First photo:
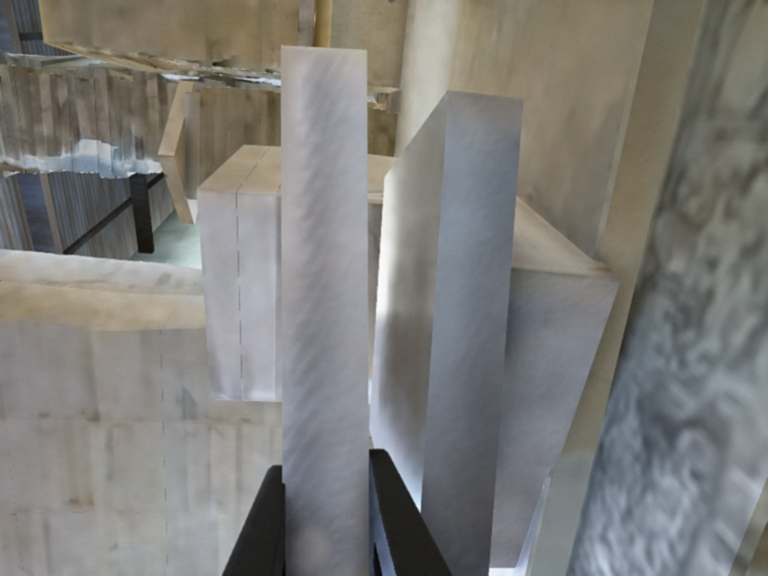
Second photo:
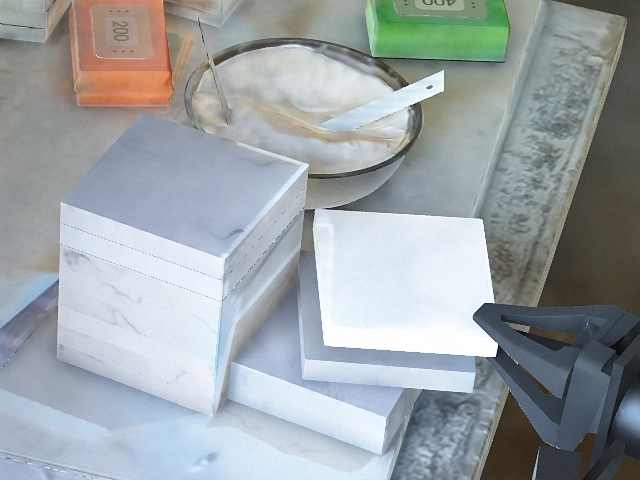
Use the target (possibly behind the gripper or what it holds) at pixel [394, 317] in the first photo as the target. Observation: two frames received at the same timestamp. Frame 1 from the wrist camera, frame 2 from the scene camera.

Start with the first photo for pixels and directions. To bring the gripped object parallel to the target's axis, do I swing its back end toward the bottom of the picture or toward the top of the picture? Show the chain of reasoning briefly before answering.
Leading end at [350, 313]
10 mm back along its center line: [313, 313]
If it were straight, that would be at [313, 311]
The difference has a component of 2.4 px toward the bottom of the picture
At about 3.69 px/mm, that's 2.4 / 3.69 = 0.7 mm
Its back end leans asin(0.7 / 10) = 4° that way, so its leading end points toward the top of the picture
Answer: Up

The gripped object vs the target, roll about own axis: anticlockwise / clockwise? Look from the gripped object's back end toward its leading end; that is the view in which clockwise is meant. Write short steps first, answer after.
Across its leading end, its midline runs from [349, 128] to [350, 497]
Matched to the target, that would run from [349, 127] to [350, 495]
So it's rolled about 2° anticlockwise
Answer: Anticlockwise

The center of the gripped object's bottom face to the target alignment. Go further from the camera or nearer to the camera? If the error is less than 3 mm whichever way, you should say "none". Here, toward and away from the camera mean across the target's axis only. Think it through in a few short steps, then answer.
The first photo: leading end at [350, 313], target at [394, 317]
The second photo: leading end at [402, 291], target at [384, 309]
Let g be the gap along the axis, d the offset away from the first photo's camera, and s the offset downward in the first photo
s ≈ -0.4 mm
In the first photo it looks 12.1 mm out along the axis: 0.99 g + 0.15 d = 12.1
In the second photo it looks 8.4 mm across the axis (right is positive): -0.98 d + 0.2 s = 8.4
Solving: g = 13.5 mm, d = -8.7 mm
Answer: Further

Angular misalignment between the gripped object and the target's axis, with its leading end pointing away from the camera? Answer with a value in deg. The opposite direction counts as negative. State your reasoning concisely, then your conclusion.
If it were straight, the gripped object would be seen about 87° from end-on
It's seen about 86° from end-on
Its back end leans 87 - 86 = 1° nearer to the camera, so its leading end points further from the camera
Answer: 1
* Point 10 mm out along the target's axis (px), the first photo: [360, 315]
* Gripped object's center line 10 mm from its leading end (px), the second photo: [404, 278]
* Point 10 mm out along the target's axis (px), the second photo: [386, 296]
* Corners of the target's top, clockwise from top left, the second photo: [297, 250], [464, 259], [476, 372], [299, 362]
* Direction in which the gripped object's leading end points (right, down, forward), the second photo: [-0.10, 0.75, 0.66]
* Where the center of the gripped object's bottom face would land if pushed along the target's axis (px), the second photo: [399, 309]
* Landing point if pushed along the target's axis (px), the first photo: [398, 316]
